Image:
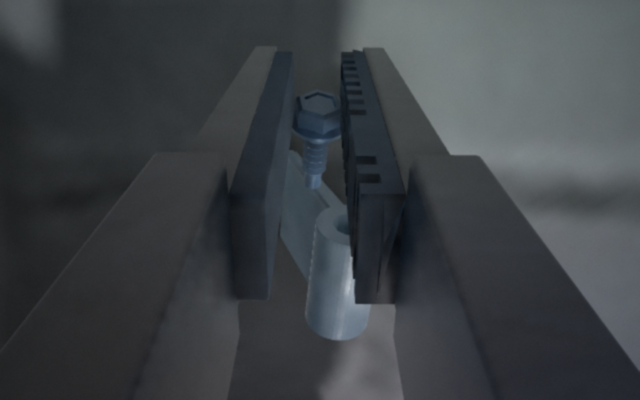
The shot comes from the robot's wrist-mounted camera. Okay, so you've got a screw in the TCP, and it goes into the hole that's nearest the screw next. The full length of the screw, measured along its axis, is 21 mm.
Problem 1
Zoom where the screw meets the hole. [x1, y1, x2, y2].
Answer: [190, 30, 440, 280]
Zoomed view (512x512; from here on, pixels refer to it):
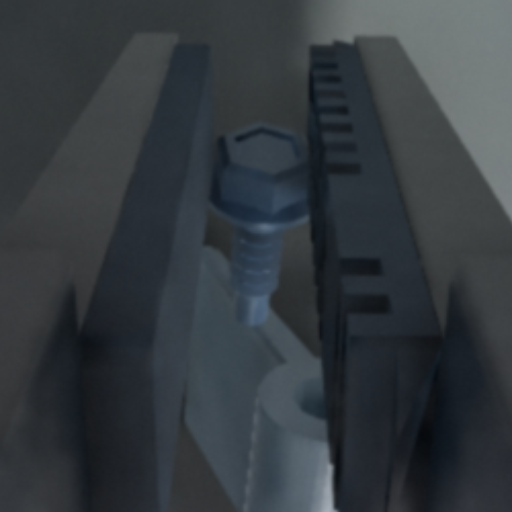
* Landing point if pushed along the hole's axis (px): (241, 403)
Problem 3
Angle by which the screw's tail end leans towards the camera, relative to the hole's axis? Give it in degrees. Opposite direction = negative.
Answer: 11
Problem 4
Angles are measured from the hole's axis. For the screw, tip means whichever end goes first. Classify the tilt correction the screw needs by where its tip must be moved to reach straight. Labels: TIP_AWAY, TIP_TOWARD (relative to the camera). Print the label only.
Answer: TIP_TOWARD
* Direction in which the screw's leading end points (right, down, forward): [-0.08, 0.71, 0.70]
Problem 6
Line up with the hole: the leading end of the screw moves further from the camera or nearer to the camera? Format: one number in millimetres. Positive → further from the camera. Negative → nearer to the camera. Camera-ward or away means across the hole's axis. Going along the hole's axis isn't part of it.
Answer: 2.9
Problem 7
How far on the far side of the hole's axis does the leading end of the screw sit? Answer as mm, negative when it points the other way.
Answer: -2.9
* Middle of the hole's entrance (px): (329, 398)
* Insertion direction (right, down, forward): [-0.10, 0.83, 0.56]
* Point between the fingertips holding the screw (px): (264, 109)
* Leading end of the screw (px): (249, 325)
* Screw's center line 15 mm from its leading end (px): (261, 202)
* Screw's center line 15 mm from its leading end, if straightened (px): (263, 186)
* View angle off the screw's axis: 47°
